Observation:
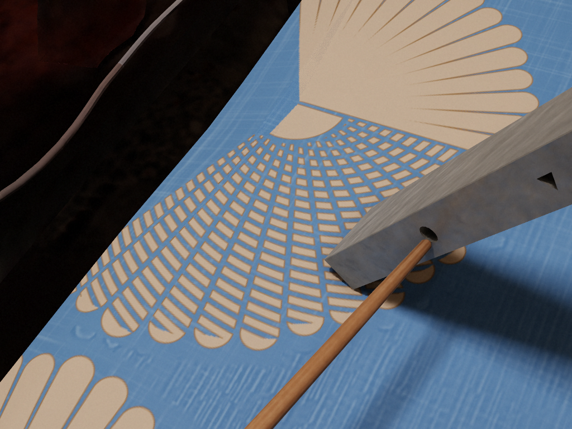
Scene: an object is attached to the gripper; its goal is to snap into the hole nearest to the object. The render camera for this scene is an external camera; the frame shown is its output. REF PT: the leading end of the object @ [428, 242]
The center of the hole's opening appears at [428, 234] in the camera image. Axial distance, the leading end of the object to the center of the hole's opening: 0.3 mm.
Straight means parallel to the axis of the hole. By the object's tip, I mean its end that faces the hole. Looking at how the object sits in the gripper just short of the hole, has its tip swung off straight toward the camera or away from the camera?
Its tip has swung 4° away from the camera.

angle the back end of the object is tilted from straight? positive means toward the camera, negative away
+4°

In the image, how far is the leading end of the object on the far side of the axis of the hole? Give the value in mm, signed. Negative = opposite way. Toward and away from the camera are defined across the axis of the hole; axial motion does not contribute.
3.4

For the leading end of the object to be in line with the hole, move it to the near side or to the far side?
Near side
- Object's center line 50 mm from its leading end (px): [329, 350]
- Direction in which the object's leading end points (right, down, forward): [0.65, -0.61, 0.46]
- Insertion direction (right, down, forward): [0.64, -0.66, 0.40]
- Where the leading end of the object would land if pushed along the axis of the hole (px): [428, 241]
